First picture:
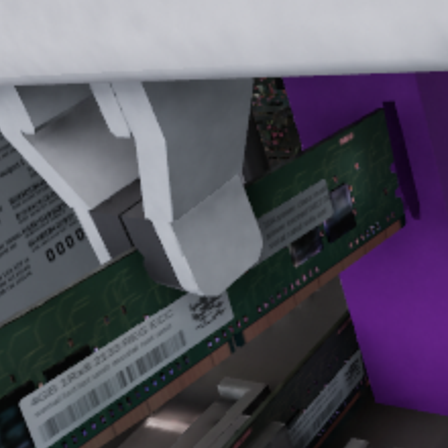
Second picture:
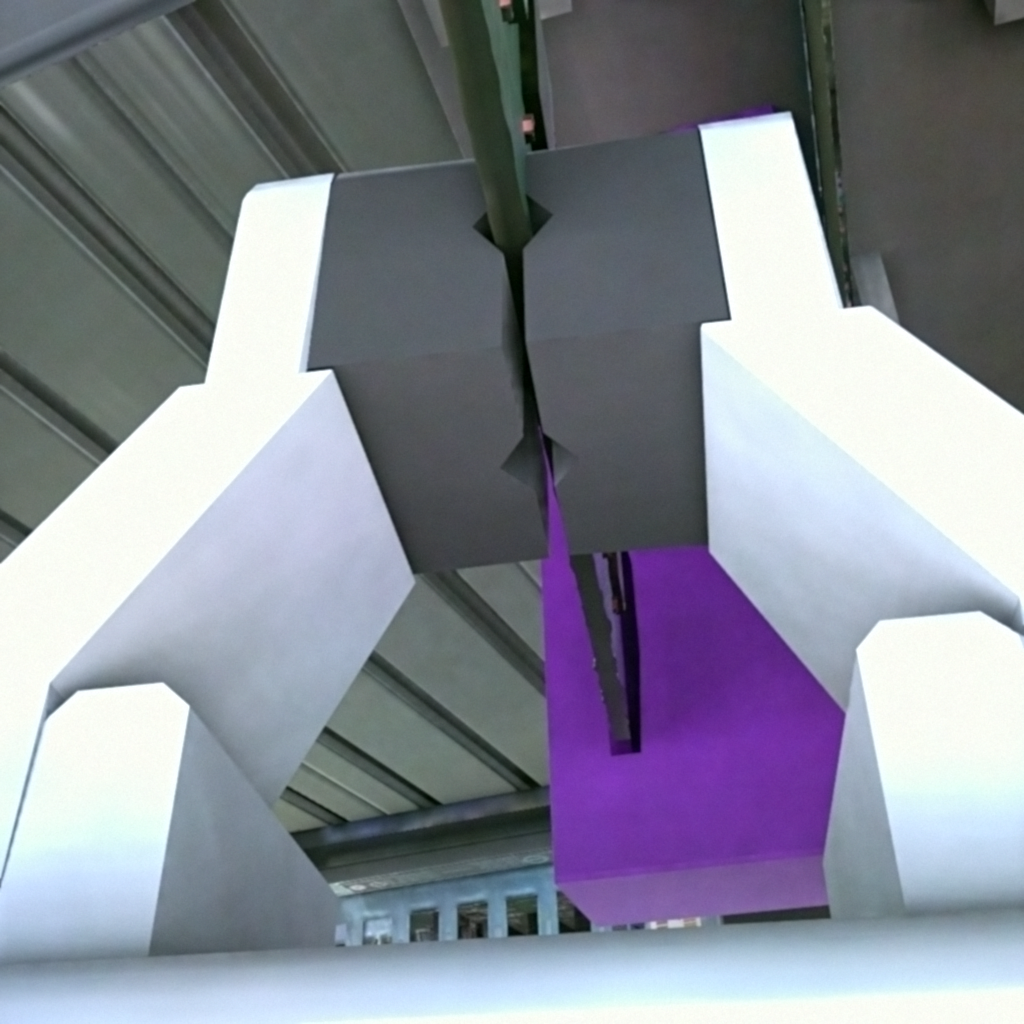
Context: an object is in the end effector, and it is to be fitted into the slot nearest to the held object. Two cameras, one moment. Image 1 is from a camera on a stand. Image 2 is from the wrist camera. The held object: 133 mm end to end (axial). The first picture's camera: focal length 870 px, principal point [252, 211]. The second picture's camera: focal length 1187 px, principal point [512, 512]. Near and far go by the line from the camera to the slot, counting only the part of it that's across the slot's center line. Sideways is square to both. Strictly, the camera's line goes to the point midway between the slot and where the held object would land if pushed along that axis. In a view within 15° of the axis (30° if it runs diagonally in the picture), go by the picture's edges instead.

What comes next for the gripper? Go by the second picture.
Swing the object's rear end 6 deg left and 6 deg away from the camera, pivoting on its leading end. Then guide it straight in.
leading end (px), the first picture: [393, 167]
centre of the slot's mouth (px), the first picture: [401, 161]
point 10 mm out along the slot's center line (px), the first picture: [382, 179]
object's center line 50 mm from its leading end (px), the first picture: [253, 257]
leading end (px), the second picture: [611, 608]
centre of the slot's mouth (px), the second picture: [617, 621]
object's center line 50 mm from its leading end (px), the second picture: [560, 333]
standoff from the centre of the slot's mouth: 0.0041 m
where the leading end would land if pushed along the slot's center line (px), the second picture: [619, 623]
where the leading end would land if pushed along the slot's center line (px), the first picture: [400, 160]
